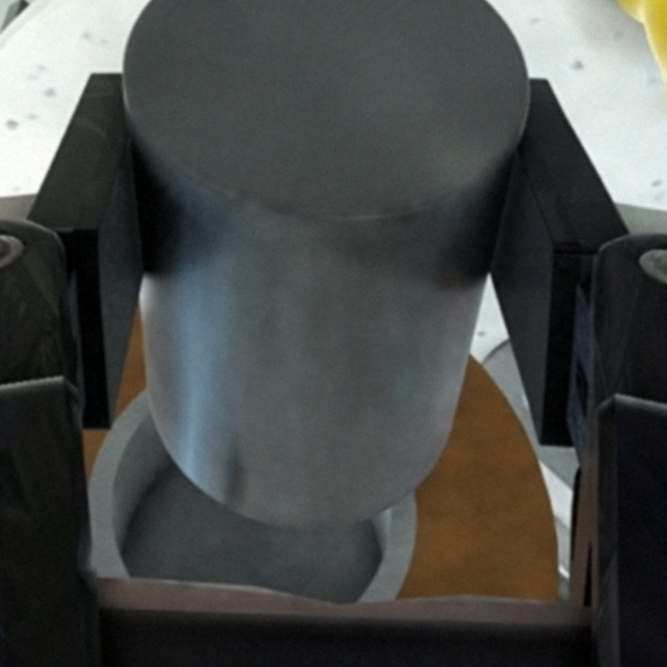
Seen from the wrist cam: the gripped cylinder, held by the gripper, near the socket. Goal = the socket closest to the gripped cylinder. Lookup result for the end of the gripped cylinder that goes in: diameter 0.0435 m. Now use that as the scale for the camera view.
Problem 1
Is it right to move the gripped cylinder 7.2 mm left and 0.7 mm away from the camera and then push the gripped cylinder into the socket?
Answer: No. Swing the gripped cylinder's back end 3 degrees away from the camera, pivoting on its leading end. Then make that move, and slide it straight in.

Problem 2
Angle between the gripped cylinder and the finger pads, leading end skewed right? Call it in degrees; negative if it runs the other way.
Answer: -2
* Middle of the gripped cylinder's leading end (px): [299, 372]
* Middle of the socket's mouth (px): [250, 494]
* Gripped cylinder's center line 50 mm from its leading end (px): [316, 128]
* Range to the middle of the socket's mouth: 19.4 cm
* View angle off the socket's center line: 29 degrees
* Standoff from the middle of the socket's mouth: 33.6 mm
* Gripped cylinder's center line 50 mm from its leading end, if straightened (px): [307, 111]
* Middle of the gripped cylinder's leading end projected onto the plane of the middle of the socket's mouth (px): [295, 500]
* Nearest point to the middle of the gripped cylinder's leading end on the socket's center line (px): [249, 366]
